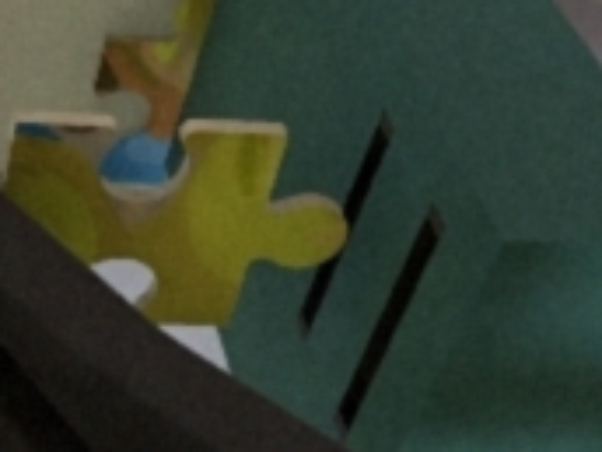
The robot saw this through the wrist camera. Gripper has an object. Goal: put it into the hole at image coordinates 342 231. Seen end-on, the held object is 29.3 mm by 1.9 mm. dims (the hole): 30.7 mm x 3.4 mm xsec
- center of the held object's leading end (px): (343, 232)
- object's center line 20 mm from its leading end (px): (171, 226)
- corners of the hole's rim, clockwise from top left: (378, 122), (388, 142), (308, 331), (300, 310)
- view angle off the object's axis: 68.1°
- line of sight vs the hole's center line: 64.9°
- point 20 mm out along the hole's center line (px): (182, 223)
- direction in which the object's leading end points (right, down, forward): [0.99, 0.06, 0.15]

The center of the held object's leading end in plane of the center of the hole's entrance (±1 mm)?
no
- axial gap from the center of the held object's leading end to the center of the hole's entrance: 3.8 mm
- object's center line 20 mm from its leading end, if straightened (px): (174, 224)
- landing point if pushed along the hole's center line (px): (374, 234)

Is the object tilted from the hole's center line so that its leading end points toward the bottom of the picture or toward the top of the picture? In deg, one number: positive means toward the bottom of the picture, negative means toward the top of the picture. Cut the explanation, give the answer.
-0.6

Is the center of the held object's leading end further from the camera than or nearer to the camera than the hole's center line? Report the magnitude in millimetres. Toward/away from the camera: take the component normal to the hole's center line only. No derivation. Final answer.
8.4 mm nearer

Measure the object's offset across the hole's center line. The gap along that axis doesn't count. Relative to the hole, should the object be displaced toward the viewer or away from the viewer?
Away from the viewer

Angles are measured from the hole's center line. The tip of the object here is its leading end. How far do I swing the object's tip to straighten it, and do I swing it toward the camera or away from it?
3.3°, away from the camera
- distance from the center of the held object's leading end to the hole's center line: 8.4 mm
